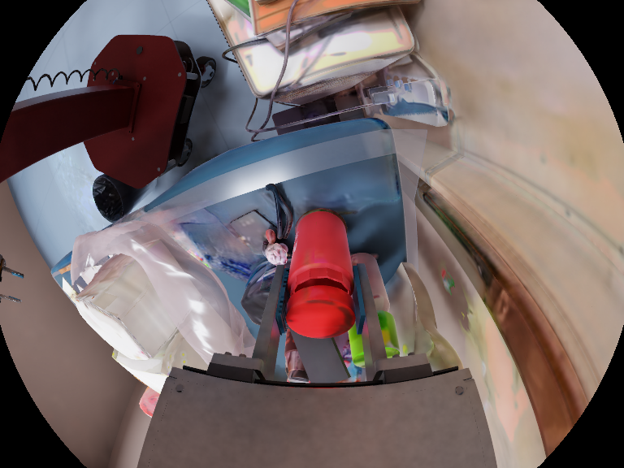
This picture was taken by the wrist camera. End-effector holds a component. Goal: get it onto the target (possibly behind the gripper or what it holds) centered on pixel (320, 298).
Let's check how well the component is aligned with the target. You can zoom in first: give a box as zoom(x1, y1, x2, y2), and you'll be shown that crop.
zoom(250, 240, 380, 370)
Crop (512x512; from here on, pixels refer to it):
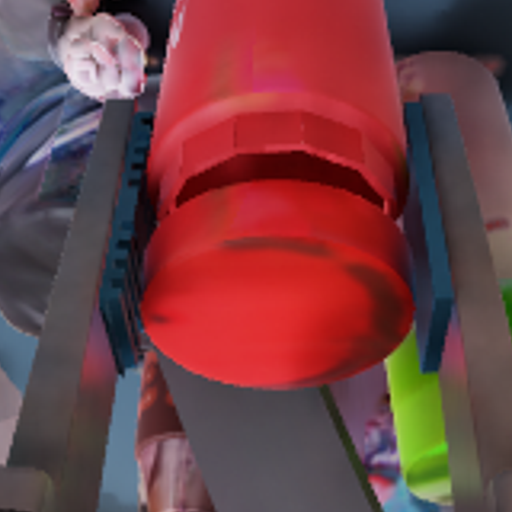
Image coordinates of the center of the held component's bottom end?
(278, 268)
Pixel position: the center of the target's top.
(278, 230)
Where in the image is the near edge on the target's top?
(278, 142)
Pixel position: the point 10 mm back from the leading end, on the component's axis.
(277, 313)
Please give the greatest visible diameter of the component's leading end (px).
267
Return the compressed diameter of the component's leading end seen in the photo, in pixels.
163
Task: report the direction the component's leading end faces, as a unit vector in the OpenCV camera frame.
[0.04, -0.54, 0.84]
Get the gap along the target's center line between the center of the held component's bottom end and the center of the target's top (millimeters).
0.8
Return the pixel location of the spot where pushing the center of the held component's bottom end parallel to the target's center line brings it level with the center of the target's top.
(278, 264)
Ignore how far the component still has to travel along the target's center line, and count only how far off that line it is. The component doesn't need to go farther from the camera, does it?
No, it doesn't.
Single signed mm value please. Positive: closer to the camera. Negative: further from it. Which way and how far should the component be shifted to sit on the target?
9.4
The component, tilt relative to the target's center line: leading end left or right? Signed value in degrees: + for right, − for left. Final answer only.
0
